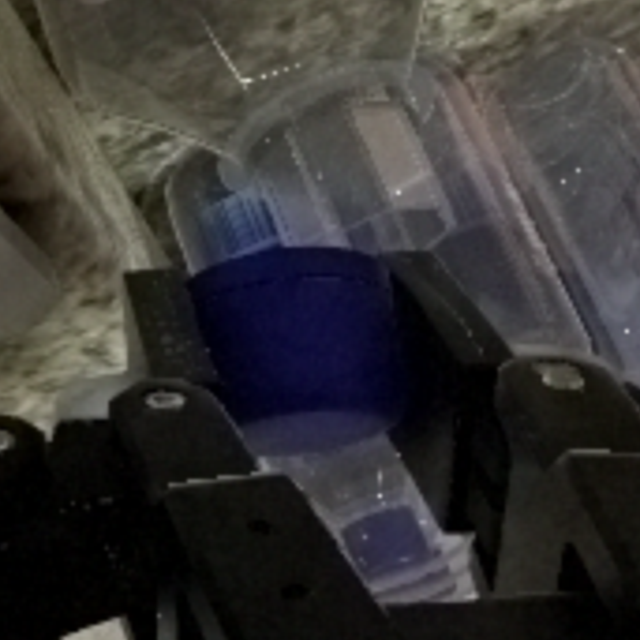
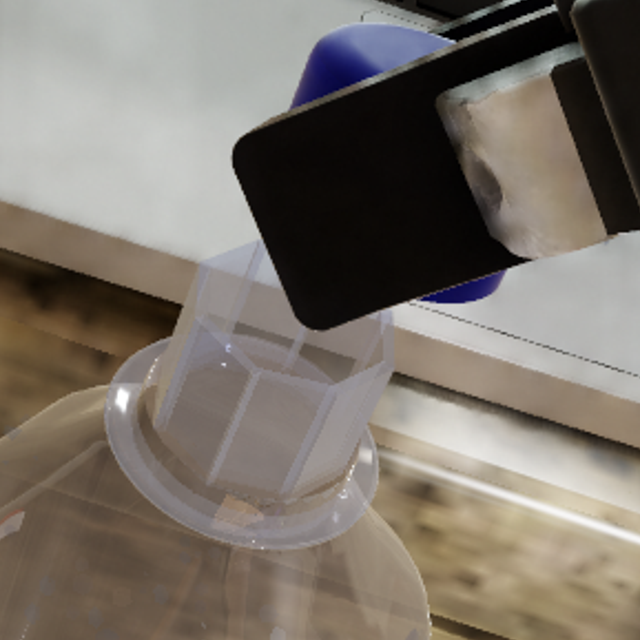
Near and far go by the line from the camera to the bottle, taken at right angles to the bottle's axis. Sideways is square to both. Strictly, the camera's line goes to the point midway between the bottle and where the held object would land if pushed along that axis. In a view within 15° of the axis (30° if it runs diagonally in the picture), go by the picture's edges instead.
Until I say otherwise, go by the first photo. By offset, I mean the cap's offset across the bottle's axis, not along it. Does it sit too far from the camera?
No.
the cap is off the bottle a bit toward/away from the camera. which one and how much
toward, 8 mm
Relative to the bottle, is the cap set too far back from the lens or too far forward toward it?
Too far forward toward the lens, 8 mm.
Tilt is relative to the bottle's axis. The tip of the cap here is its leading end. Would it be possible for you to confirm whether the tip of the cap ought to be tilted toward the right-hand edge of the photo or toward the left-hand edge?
It ought to be tilted toward the left-hand edge.
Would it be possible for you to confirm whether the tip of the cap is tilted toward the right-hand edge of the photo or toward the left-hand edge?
It is tilted toward the right-hand edge.
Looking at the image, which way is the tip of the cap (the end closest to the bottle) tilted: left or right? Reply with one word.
right
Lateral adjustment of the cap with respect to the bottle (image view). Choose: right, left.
Right
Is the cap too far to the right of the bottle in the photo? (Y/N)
N
